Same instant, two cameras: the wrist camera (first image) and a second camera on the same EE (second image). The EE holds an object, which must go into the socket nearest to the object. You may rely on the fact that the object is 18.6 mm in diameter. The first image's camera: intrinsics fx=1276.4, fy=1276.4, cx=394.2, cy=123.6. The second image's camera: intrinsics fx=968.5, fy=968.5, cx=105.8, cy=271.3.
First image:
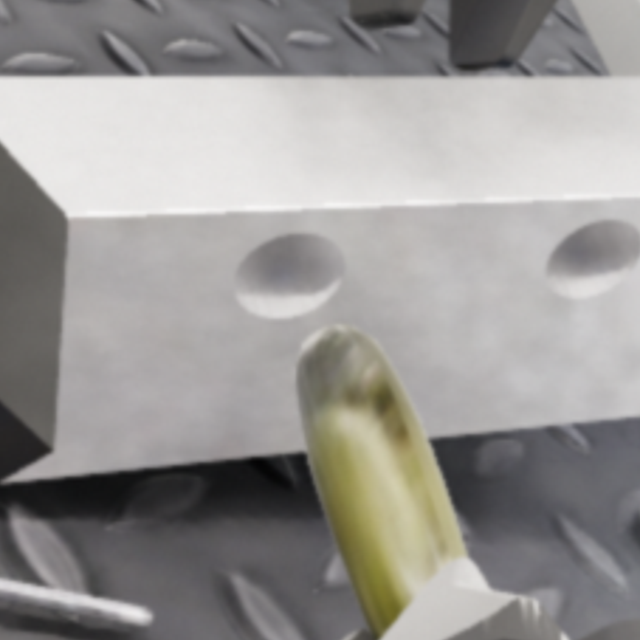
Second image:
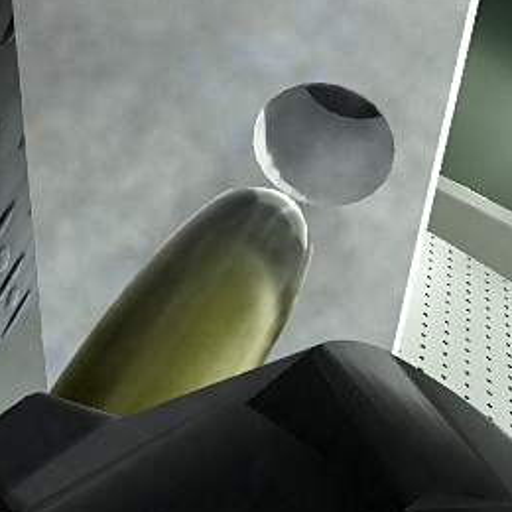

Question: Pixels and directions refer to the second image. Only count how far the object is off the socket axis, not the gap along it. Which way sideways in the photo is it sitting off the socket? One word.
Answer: left
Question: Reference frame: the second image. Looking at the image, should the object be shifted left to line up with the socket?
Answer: No
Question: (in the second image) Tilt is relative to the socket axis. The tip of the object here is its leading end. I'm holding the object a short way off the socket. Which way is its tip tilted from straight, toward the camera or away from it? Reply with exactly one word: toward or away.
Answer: toward
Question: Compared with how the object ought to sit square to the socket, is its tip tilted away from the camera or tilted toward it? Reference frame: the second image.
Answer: Toward it
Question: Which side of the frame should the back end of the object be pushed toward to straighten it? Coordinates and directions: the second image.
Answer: Right
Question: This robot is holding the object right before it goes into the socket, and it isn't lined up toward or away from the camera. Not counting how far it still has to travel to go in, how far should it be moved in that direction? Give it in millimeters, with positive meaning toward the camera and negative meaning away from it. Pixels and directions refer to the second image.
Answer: +5 mm
